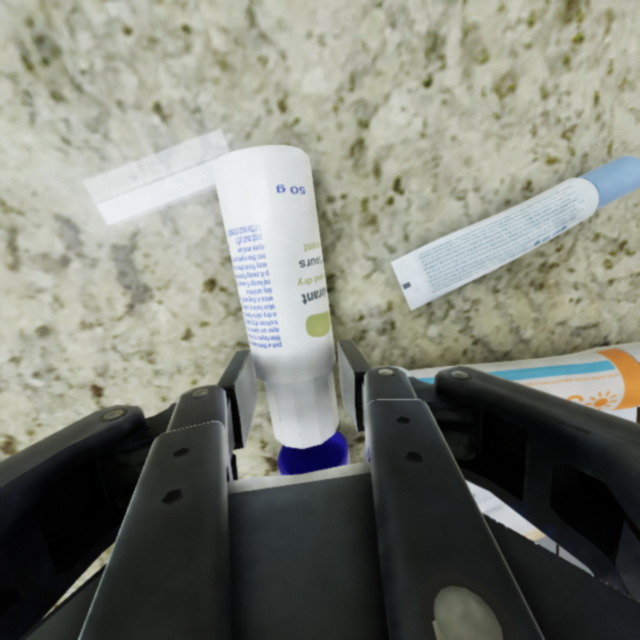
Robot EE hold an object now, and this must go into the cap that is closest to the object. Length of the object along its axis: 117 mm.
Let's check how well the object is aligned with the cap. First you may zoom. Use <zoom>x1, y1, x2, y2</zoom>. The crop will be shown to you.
<zoom>70, 190, 450, 570</zoom>
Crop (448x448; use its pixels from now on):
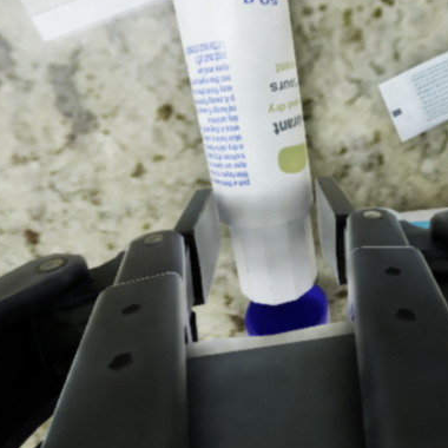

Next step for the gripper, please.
Shift the object 1 mm right and 1 mm away from the camera. Then slide it straight in.

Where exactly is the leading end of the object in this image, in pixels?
(278, 276)

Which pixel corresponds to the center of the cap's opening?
(286, 307)

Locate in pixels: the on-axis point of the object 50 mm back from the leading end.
(260, 165)

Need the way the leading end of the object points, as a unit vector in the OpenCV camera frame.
[0.13, 0.95, 0.28]

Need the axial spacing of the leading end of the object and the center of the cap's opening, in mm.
17 mm

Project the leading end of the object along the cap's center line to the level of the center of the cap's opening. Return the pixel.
(284, 309)
